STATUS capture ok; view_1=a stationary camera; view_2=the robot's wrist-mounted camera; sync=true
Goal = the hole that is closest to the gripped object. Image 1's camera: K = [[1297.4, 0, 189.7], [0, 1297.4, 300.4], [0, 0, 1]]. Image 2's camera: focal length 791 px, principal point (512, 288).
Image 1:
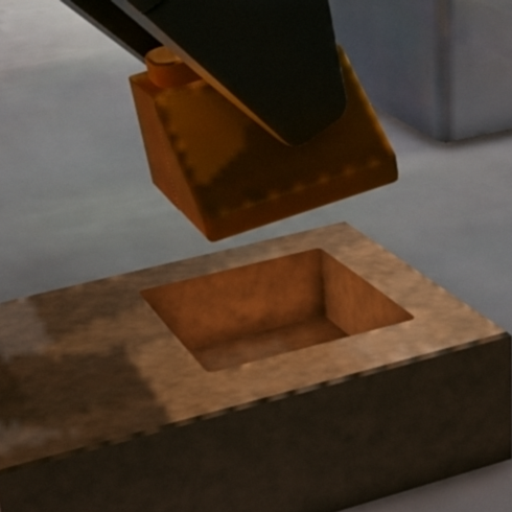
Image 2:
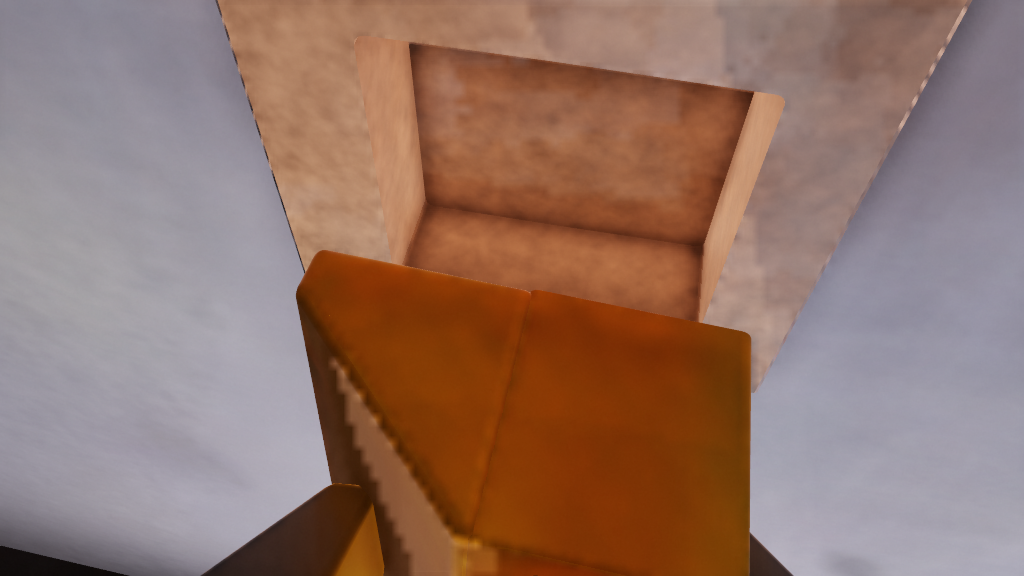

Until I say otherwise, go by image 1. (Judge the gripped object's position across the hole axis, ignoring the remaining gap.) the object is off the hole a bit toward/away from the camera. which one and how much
away, 1 mm
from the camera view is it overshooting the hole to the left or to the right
to the right
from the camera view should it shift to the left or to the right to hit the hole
to the left
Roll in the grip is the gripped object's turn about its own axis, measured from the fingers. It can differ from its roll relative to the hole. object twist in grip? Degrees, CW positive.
+3°
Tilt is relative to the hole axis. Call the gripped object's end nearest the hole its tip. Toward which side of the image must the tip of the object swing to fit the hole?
Left
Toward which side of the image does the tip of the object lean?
Right
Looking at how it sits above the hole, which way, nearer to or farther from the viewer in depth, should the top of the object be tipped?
Away from the viewer
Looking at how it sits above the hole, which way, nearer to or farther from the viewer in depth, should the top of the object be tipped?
Away from the viewer
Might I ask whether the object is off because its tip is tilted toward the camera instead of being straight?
No
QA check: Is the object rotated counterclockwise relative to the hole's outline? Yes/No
No
